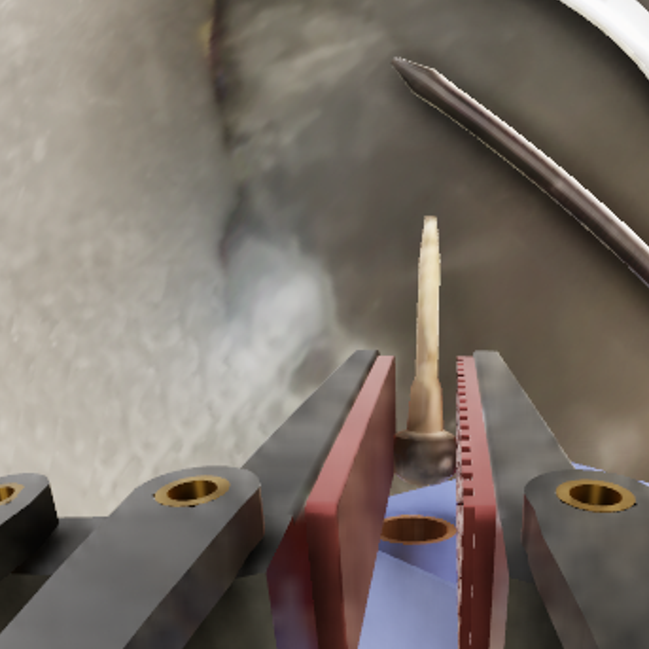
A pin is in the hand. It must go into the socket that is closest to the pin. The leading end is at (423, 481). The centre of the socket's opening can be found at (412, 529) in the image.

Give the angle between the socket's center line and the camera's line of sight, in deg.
69°

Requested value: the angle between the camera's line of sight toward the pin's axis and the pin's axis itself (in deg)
74°

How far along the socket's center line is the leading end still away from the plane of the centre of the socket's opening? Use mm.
8.6 mm

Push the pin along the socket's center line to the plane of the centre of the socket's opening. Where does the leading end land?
(423, 524)

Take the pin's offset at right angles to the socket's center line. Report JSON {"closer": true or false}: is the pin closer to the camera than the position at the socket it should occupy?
{"closer": false}

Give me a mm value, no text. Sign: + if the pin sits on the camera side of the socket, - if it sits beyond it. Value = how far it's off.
-2.7
